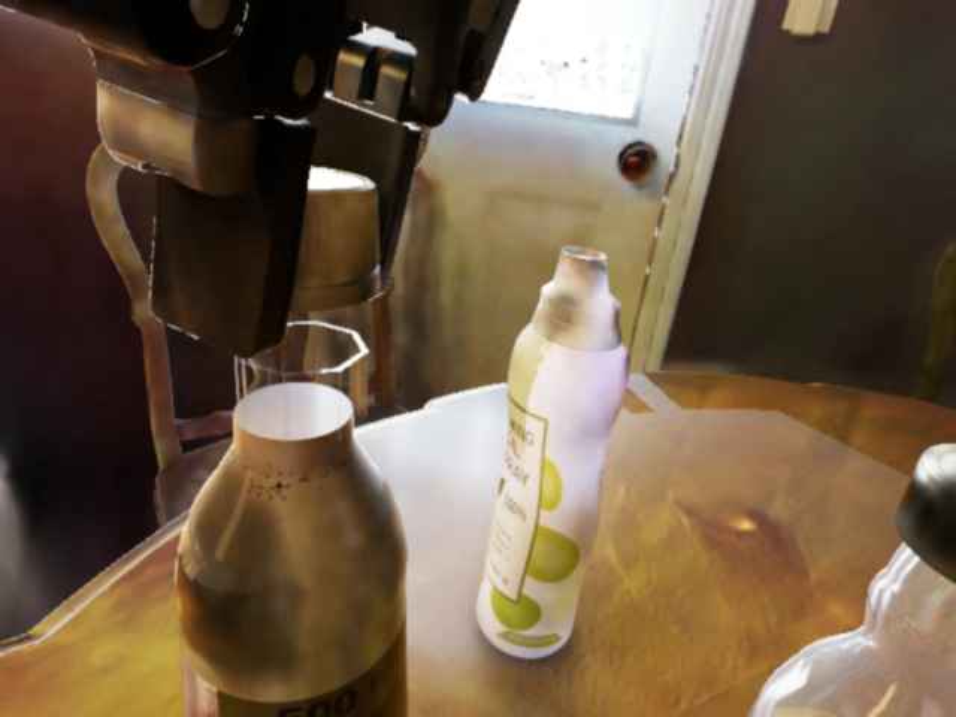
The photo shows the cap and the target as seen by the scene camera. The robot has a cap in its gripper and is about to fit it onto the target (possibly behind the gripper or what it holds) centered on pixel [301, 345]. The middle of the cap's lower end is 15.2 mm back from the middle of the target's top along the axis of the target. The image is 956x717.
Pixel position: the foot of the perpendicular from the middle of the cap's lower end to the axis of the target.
(300, 276)

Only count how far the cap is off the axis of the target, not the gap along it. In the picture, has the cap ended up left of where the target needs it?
Yes

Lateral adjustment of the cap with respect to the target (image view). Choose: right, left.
Right

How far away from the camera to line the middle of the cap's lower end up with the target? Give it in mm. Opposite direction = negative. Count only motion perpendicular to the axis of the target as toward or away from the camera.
4.1

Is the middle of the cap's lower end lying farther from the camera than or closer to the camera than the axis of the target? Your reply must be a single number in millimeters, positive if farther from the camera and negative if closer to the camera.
-4.1

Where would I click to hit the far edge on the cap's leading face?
(292, 260)

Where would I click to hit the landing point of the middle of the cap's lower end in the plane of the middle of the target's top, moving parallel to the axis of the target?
(294, 353)

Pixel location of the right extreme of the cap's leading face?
(379, 283)

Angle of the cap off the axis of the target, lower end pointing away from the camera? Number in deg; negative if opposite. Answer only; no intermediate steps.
-1

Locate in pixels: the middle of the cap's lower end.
(292, 283)

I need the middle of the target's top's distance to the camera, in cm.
13.1 cm

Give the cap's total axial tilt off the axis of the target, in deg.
1°
